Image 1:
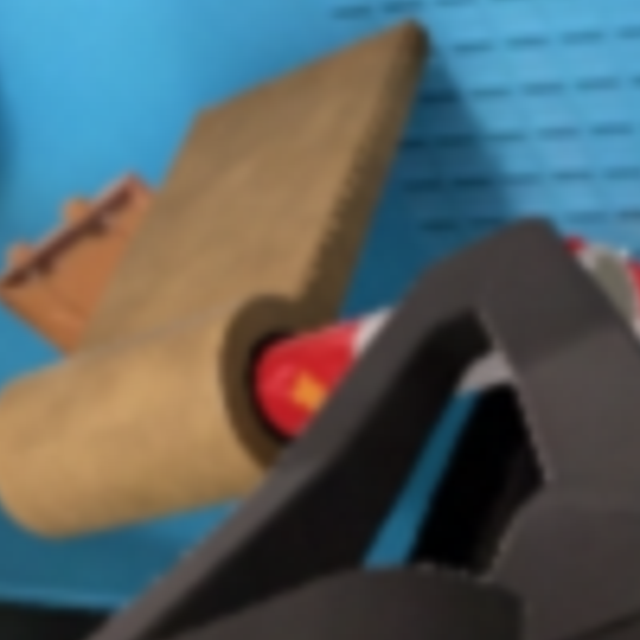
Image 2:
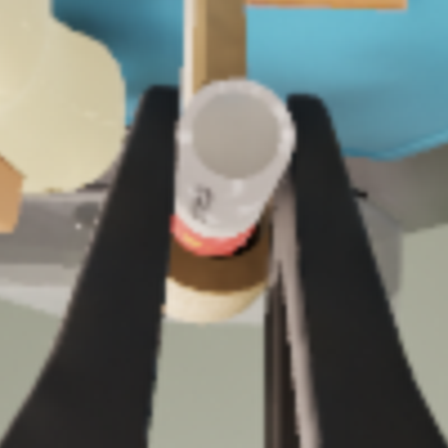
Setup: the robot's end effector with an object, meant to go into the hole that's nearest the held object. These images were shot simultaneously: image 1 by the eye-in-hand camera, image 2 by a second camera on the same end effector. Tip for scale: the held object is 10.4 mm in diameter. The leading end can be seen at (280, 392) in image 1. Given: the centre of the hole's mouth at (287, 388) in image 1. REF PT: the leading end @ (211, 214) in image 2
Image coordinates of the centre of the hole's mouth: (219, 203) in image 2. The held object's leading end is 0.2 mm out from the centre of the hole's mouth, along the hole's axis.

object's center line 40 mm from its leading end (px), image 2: (233, 143)
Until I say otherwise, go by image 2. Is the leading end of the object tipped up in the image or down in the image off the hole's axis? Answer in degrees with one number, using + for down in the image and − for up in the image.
0
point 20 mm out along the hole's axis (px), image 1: (427, 349)
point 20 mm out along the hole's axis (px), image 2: (231, 172)
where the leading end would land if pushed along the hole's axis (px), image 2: (211, 214)
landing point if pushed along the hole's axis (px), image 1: (278, 393)
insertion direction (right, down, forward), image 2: [-0.08, 0.27, 0.96]
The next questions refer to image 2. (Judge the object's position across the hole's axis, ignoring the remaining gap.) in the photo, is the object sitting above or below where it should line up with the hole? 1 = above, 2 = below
2
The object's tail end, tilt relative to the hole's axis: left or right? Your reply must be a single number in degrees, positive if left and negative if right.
0
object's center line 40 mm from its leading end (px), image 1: (581, 304)
